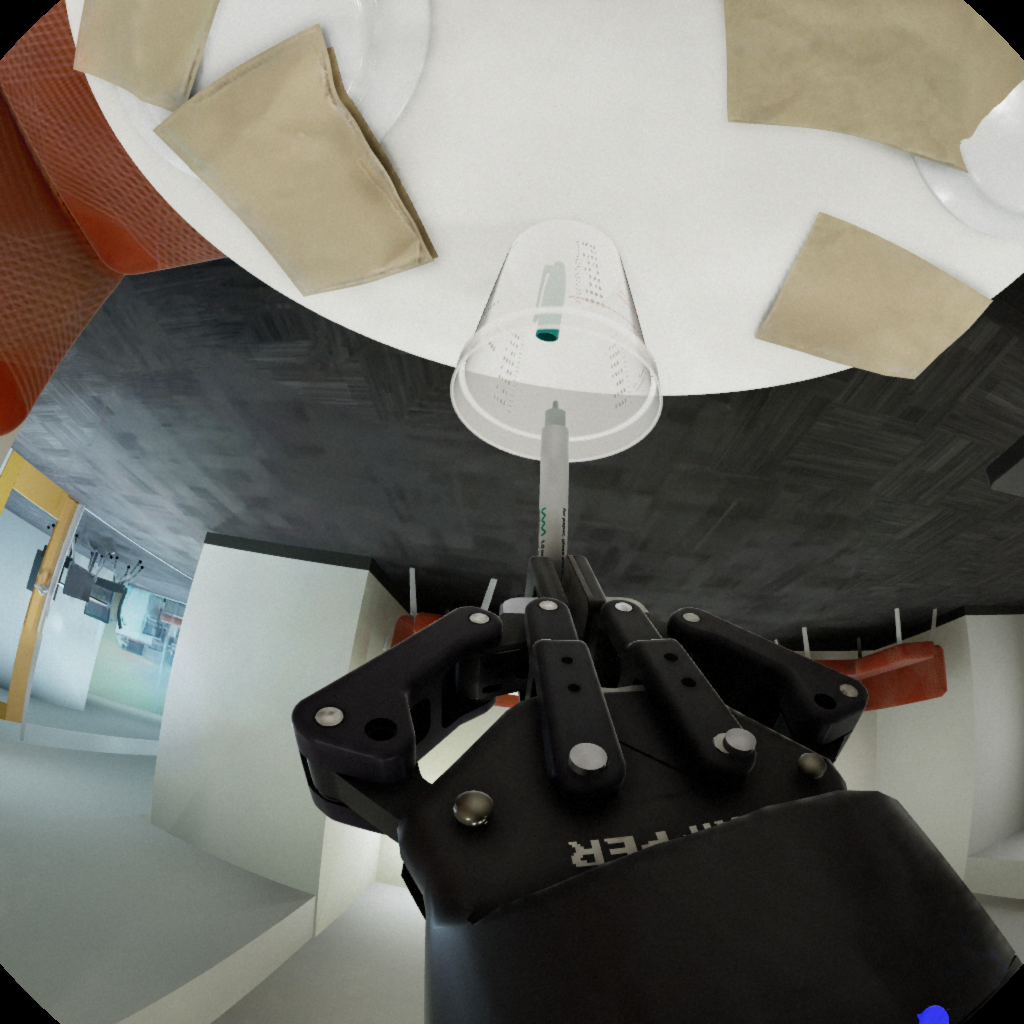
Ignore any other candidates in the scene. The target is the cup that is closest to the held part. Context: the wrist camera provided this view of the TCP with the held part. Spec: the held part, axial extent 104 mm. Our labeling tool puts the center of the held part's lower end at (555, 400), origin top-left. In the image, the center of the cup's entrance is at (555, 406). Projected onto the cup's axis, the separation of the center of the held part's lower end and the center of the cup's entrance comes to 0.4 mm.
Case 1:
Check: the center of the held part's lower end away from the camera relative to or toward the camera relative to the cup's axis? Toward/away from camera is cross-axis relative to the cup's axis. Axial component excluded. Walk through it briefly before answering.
Leading end at (555, 400), cup at (555, 406)
Gap along the axis ≈ 0.4 mm
Pushed straight in, it lands at (555, 400)
Its miss has a component of 6.0 px toward the camera
Scale that way ≈ 1.42 px/mm
Offset = 6.0 / 1.42 = 4.2 mm
Answer: Toward
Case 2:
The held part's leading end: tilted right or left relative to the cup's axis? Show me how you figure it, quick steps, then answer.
Leading end at (555, 400)
50 mm back along its center line: (553, 509)
If it were straight, that would be at (547, 503)
The difference has a component of 6.3 px right
At about 2.59 px/mm, that's 6.3 / 2.59 = 2.4 mm
Its rear end leans asin(2.4 / 50) = 3° that way, so its leading end points left
Answer: Left
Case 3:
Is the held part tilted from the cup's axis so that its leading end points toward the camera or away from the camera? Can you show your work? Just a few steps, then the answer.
Leading end at (555, 400)
50 mm back along its center line: (553, 509)
If it were straight, that would be at (547, 503)
The difference has a component of 6.3 px away from the camera
At about 1.16 px/mm, that's 6.3 / 1.16 = 5.4 mm
Its rear end leans asin(5.4 / 50) = 6° that way, so its leading end points toward the camera
Answer: Toward
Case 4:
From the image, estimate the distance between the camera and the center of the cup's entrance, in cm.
21.0 cm
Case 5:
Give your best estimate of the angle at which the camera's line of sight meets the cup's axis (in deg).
51°
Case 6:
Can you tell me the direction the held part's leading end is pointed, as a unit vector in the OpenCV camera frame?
[0.05, -0.94, 0.33]
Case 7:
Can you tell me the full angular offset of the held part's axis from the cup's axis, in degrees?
7°
